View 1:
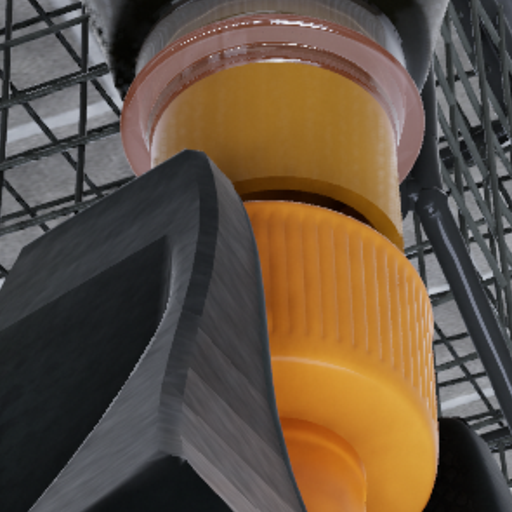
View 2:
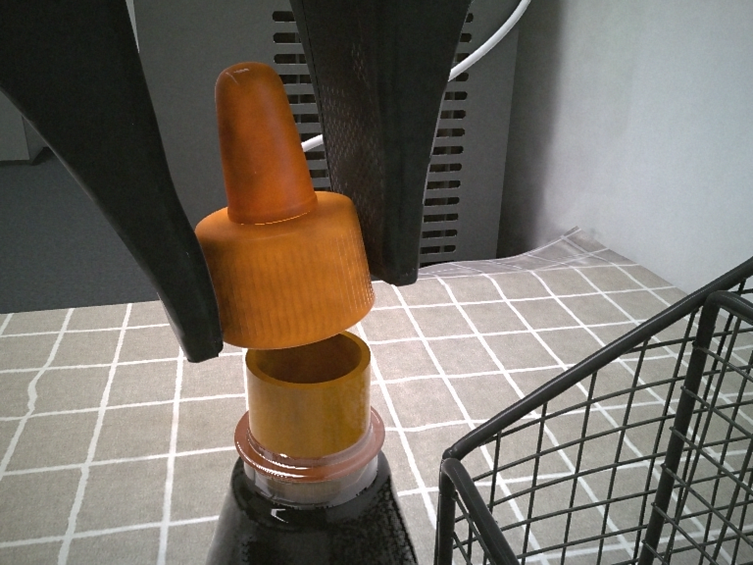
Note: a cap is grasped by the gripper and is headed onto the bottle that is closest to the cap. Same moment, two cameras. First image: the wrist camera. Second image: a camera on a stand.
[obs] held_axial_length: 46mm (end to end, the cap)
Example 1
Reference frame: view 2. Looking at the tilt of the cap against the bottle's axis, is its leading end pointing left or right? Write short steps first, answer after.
Leading end at (294, 310)
30 mm back along its center line: (263, 157)
If it were straight, that would be at (289, 157)
The difference has a component of 26.2 px left
At about 5.76 px/mm, that's 26.2 / 5.76 = 4.5 mm
Its back end leans asin(4.5 / 30) = 9° that way, so its leading end points right
Final answer: right
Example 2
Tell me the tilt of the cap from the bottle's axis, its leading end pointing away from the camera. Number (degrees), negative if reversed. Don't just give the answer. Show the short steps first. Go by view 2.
If it were straight, the cap would be seen about 63° from end-on
It's seen about 67° from end-on
Its back end leans 67 - 63 = 4° away from the camera, so its leading end points toward the camera
Final answer: -4
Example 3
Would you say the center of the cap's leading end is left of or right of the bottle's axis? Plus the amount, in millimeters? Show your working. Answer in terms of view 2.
Leading end at (294, 310), bottle at (308, 354)
Gap along the axis ≈ 10.3 mm
Pushed straight on, it lands at (295, 357)
Its miss has a component of 13.3 px left
Scale that way ≈ 5.04 px/mm
Offset = 13.3 / 5.04 = 2.6 mm
Final answer: 2.6 mm left
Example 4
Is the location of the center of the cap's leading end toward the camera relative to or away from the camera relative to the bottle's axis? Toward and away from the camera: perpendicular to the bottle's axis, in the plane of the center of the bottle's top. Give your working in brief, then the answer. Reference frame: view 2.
View 2: leading end at (294, 310), bottle at (308, 354)
View 1: leading end at (265, 331), bottle at (279, 265)
Let g be the gap along the axis, d the offset away from view 2's camera, and s the offset to the right in view 2
s ≈ -2.6 mm
In view 2 it looks 8.4 mm out along the axis: 0.86 g + 0.51 d + 0.01 s = 8.4
In view 1 it looks -1.6 mm across the axis (right is positive): 0.97 d + 0.25 s = -1.6
Solving: g = 10.4 mm, d = -1.0 mm
Final answer: toward
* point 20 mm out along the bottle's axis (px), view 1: (286, 427)
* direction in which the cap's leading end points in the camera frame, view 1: [-0.10, -0.68, 0.73]
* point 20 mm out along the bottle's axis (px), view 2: (306, 262)
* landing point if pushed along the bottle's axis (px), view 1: (262, 250)
